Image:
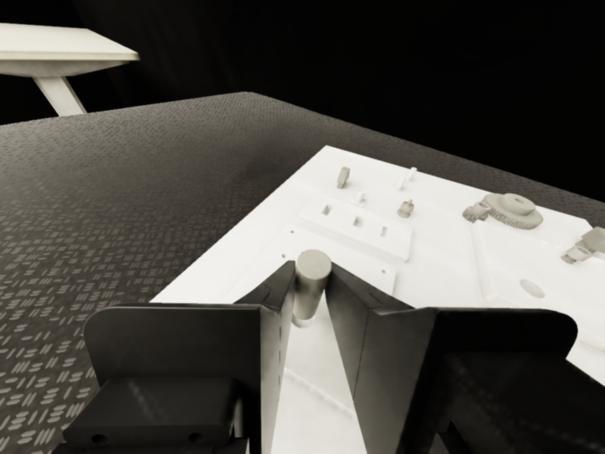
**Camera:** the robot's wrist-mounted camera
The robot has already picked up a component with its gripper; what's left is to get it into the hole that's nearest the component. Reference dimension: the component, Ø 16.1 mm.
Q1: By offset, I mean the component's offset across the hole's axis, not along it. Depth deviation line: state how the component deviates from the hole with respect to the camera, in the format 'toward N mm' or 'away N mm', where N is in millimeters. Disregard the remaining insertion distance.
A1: toward 2.1 mm
